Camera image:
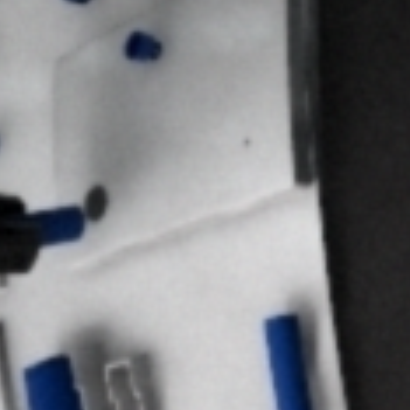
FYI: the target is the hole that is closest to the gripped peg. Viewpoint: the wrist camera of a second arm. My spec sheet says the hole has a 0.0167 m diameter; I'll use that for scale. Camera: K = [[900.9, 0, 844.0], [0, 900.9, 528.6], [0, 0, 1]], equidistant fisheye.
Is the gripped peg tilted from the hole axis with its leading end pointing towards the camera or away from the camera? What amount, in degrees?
Unclear from this view: somewhere between 36° towards and 2° towards. I'd look again from closer, or from another side.
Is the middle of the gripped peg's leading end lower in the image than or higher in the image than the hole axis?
Lower
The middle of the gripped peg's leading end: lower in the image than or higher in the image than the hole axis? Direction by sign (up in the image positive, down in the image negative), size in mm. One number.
-9
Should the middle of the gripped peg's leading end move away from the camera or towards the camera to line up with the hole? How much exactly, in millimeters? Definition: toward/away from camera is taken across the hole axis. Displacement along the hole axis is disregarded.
Can't tell exactly from this view: somewhere between 7 mm towards and 4 mm away. I'd look again from closer, or from another side.
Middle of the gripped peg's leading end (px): (77, 222)
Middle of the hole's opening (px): (95, 203)
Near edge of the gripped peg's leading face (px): (85, 223)
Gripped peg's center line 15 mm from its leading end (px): (50, 227)
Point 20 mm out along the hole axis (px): (65, 202)
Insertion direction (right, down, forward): [0.01, -0.26, 0.96]
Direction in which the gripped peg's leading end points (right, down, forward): [0.25, -0.35, 0.90]
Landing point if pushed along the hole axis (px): (91, 222)
